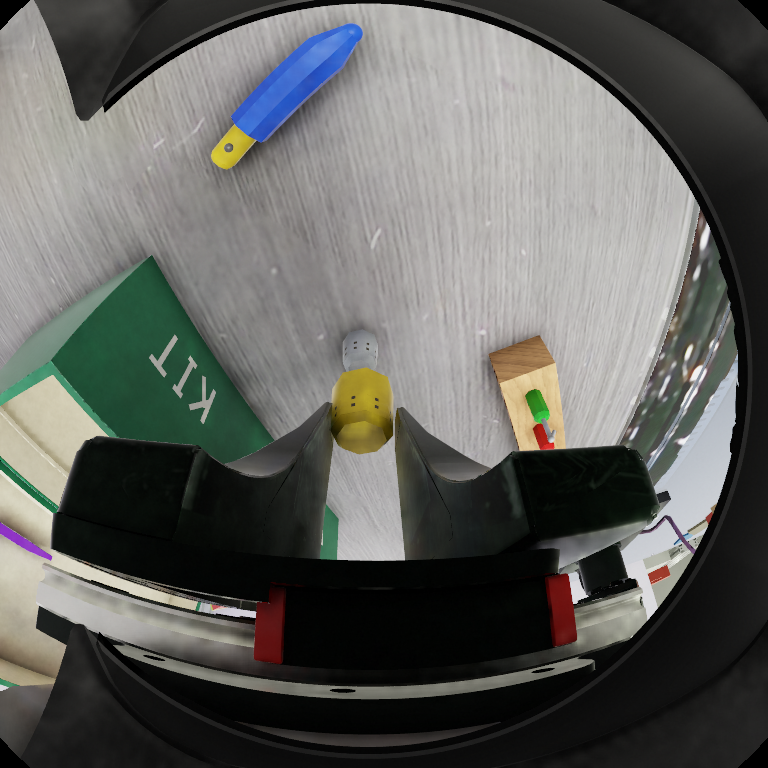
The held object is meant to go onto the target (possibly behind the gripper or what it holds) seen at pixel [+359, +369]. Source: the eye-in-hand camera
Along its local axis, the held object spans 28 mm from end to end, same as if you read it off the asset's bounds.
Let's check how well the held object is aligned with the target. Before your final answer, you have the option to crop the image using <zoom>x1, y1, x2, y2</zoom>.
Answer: <zoom>280, 320, 440, 480</zoom>
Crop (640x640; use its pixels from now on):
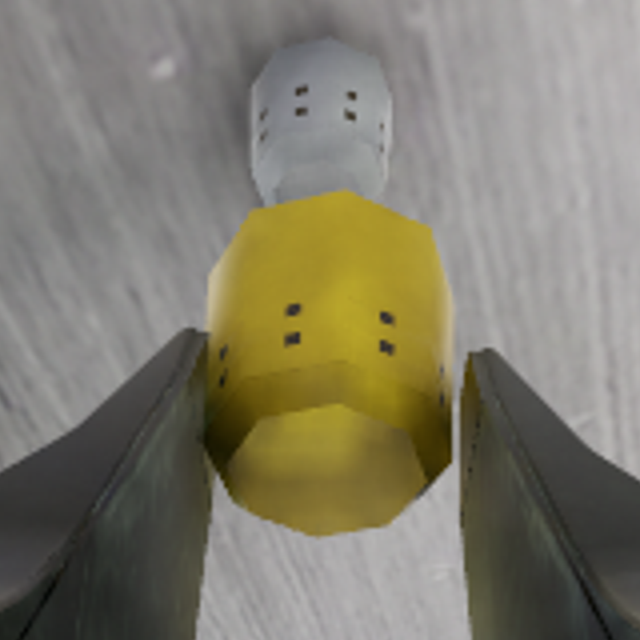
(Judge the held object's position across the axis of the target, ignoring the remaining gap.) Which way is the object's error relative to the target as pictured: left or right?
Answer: Right
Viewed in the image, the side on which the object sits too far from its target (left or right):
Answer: Right
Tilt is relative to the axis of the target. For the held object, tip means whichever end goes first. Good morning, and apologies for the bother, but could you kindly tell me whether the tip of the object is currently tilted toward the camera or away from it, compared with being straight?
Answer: Away
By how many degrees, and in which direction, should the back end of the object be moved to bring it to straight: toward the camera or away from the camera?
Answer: 4°, away from the camera
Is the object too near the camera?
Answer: Yes
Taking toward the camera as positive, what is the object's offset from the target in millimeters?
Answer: 4 mm
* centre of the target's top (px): x=318, y=196
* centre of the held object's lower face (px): x=331, y=285
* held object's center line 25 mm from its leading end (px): x=327, y=451
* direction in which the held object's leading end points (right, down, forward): [-0.03, -0.63, 0.77]
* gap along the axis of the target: 20 mm
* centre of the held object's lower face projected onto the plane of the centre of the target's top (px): x=334, y=169
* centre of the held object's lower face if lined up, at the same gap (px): x=314, y=311
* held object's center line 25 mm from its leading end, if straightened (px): x=328, y=462
